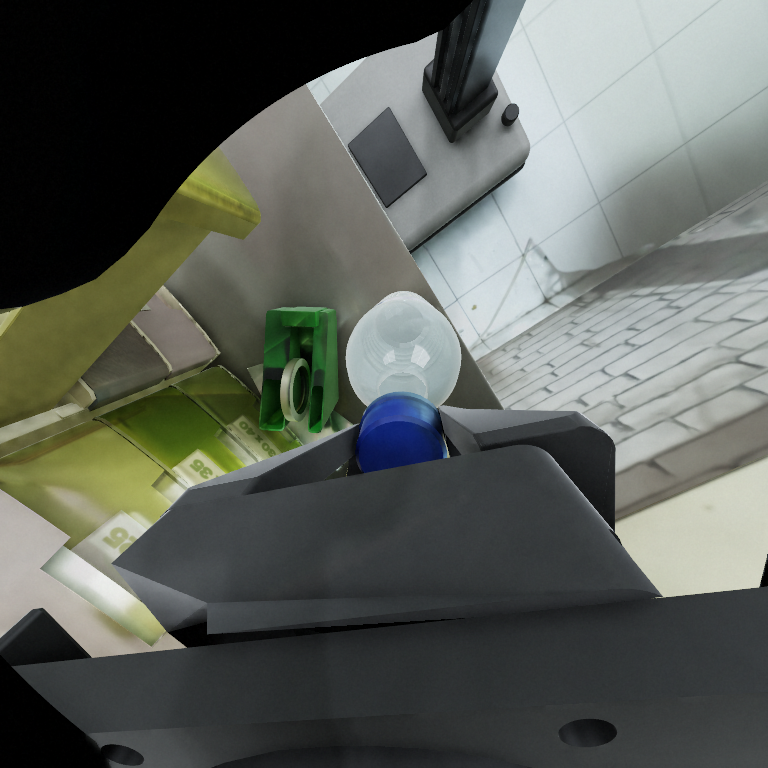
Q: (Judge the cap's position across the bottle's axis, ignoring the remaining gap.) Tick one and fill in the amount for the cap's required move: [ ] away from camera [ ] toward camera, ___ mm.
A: Toward camera, 3.1 mm
